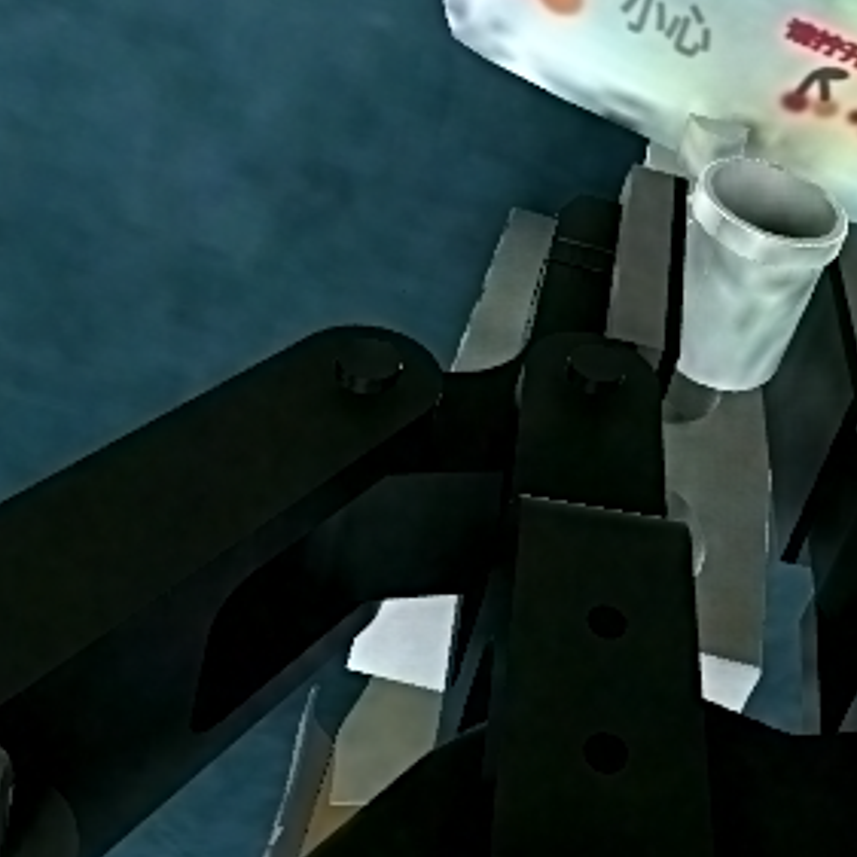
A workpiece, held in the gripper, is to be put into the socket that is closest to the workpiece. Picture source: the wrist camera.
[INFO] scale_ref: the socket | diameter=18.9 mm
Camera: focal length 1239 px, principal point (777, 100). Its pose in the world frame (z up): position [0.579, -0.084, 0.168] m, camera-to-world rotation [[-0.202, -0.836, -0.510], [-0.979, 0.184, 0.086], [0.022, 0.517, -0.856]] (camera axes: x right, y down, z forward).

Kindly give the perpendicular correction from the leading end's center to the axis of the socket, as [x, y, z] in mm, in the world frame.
[0.1, 0.1, 0.0]

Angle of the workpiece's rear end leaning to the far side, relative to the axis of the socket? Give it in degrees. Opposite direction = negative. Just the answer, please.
5

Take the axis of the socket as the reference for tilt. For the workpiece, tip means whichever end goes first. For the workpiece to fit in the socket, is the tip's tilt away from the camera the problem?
No

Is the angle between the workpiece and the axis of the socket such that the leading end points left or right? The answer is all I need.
Right

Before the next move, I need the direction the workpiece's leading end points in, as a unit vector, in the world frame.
[-0.86, 0.51, 0.09]

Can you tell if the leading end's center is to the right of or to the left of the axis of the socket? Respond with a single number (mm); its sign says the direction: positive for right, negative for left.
0

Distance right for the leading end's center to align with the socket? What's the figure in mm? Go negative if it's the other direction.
0

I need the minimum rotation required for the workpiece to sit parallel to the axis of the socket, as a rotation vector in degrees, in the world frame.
[-3, -5, 0]
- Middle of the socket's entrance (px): (635, 533)
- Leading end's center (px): (714, 354)
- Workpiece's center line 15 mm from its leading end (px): (755, 249)
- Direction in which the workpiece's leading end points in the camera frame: [-0.32, 0.86, 0.40]
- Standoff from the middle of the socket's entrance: 32 mm
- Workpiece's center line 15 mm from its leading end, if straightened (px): (756, 257)
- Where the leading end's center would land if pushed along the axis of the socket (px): (636, 533)
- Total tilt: 5 degrees
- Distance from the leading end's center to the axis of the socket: 0 mm
